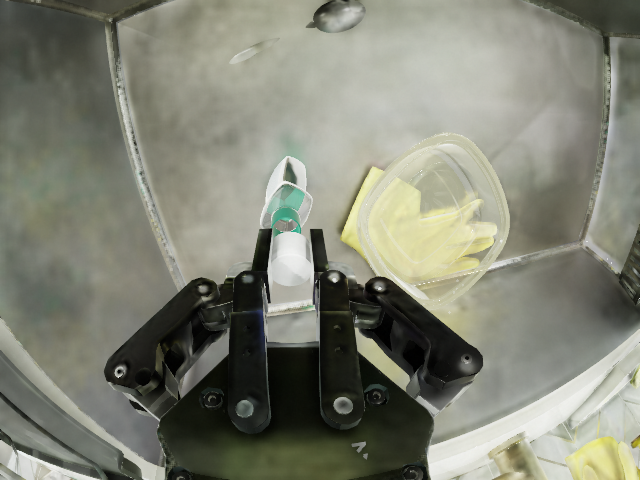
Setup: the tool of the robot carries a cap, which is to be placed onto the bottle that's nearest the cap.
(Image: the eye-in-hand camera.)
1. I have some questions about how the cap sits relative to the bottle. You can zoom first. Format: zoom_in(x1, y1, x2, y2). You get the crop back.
zoom_in(230, 190, 340, 300)
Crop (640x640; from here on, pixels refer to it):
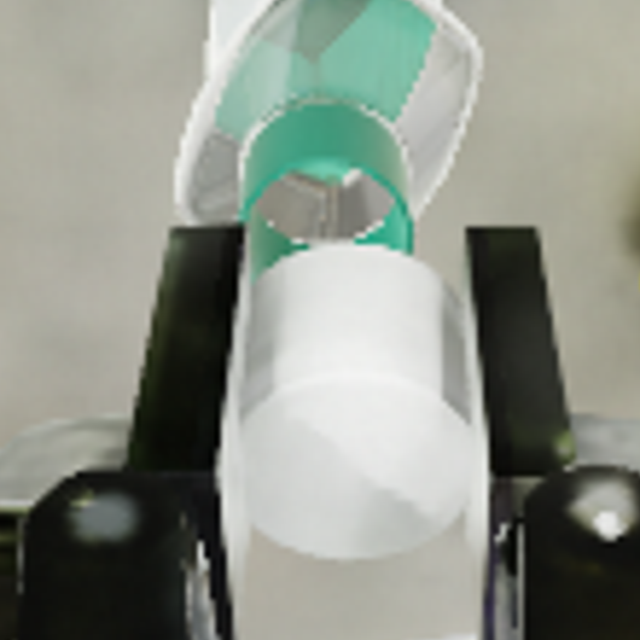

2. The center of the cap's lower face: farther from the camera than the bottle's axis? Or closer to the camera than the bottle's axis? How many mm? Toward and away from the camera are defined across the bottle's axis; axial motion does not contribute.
closer, 5 mm

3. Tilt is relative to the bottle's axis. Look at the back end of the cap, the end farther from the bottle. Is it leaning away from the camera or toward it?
Away

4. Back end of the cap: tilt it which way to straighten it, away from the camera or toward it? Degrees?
Toward the camera, 8.5°
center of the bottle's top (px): (325, 239)
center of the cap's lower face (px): (348, 340)
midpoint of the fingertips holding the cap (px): (350, 327)
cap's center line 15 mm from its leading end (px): (351, 445)
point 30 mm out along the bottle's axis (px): (327, 377)
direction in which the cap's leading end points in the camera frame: [-0.10, -0.60, 0.79]
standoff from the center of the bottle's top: 31 mm
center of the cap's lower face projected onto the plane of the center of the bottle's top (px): (344, 200)
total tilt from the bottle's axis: 8.5°
